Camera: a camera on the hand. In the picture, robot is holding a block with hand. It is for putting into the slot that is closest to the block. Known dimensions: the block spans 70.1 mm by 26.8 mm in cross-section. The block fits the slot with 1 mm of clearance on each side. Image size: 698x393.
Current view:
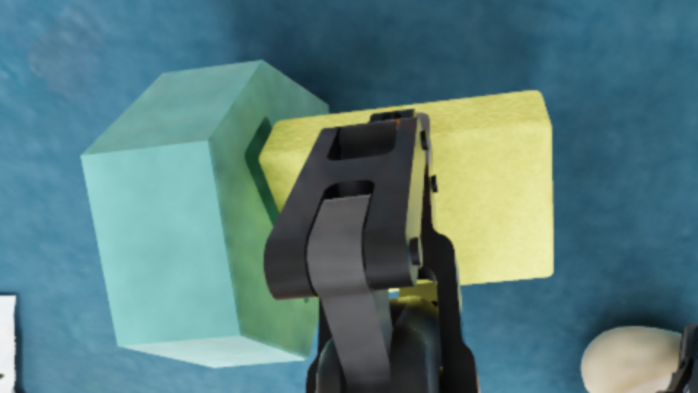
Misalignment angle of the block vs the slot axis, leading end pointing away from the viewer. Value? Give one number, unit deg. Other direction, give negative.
-1
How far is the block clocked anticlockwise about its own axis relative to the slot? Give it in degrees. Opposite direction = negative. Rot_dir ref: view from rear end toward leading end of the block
0
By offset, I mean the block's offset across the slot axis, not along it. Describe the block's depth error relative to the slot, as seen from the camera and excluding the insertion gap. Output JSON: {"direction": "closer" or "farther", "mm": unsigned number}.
{"direction": "farther", "mm": 2}
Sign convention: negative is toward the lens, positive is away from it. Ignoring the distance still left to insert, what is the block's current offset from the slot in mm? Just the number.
2
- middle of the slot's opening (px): [287, 214]
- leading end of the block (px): [293, 214]
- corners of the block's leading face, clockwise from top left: [273, 119], [323, 257], [312, 300], [254, 157]
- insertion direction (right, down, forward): [-0.99, 0.10, 0.09]
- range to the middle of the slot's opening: 22.1 cm
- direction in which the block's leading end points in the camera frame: [-0.99, 0.10, 0.07]
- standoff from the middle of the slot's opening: 2 mm
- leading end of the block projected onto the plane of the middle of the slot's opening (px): [289, 215]
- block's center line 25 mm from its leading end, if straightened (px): [356, 208]
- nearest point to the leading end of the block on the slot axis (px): [291, 214]
